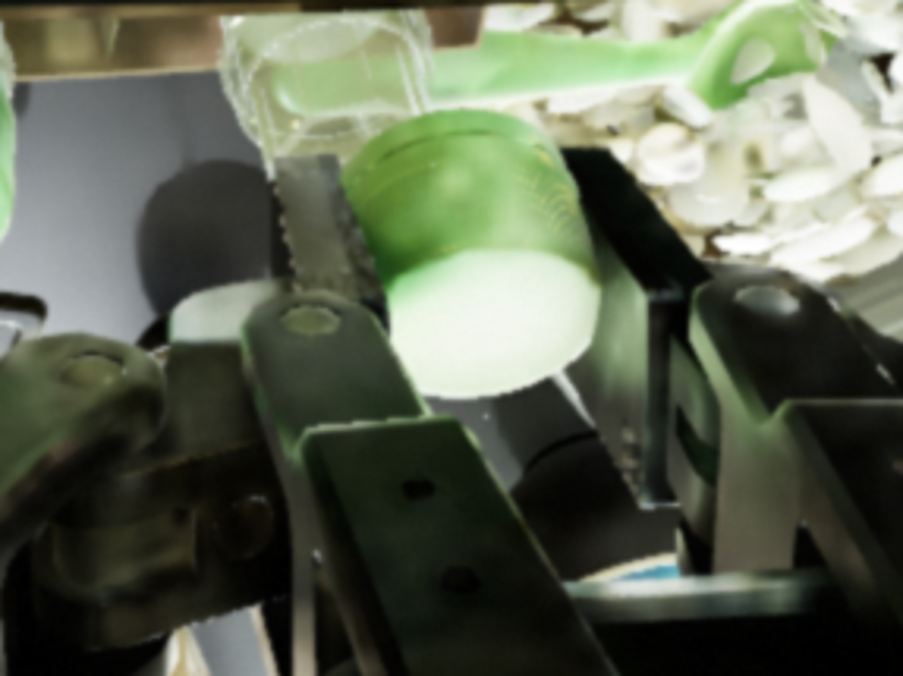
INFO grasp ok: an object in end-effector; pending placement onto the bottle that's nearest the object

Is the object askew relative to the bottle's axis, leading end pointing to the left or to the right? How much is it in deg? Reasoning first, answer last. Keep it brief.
Leading end at (449, 191)
10 mm back along its center line: (466, 264)
If it were straight, that would be at (473, 262)
The difference has a component of 6.8 px to the left
At about 9.86 px/mm, that's 6.8 / 9.86 = 0.7 mm
Its rear end leans asin(0.7 / 10) = 4° that way, so its leading end points to the right
Answer: Right, 4°

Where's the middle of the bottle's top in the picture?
(357, 168)

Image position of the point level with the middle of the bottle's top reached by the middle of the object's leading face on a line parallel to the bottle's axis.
(434, 149)
